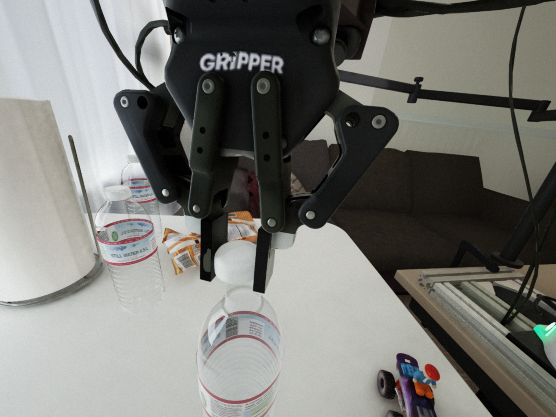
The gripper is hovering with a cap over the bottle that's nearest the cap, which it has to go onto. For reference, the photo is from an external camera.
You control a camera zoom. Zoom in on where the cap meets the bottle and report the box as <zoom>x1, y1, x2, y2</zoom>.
<zoom>180, 210, 280, 310</zoom>
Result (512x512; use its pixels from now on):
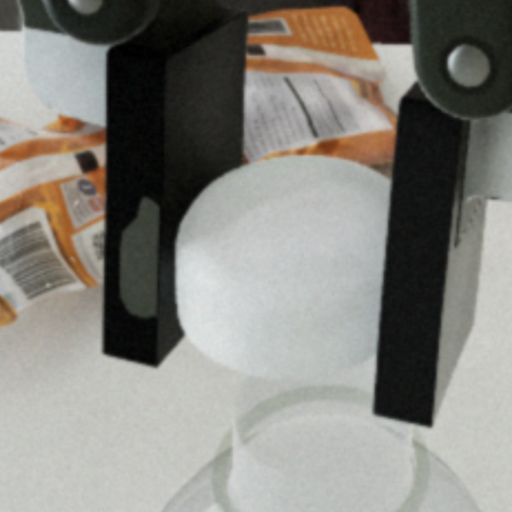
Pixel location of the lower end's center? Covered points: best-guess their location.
(300, 294)
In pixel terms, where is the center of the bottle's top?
(325, 405)
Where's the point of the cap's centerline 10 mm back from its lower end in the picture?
(300, 226)
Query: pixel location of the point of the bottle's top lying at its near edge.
(323, 479)
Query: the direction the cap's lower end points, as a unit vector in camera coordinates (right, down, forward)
[-0.08, 0.91, 0.41]
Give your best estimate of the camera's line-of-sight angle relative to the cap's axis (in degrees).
49.4
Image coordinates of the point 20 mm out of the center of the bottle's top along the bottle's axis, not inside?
(330, 276)
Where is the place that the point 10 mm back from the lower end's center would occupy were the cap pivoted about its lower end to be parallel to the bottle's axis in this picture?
(301, 225)
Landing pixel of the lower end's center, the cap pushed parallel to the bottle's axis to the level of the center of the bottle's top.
(297, 390)
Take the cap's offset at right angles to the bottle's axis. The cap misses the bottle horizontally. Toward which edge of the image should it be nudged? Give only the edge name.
right
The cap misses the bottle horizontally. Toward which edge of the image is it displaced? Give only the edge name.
left
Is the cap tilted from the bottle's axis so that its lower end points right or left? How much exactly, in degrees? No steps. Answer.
1.1° right
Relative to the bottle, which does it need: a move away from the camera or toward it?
toward
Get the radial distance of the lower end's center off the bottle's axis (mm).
4.4
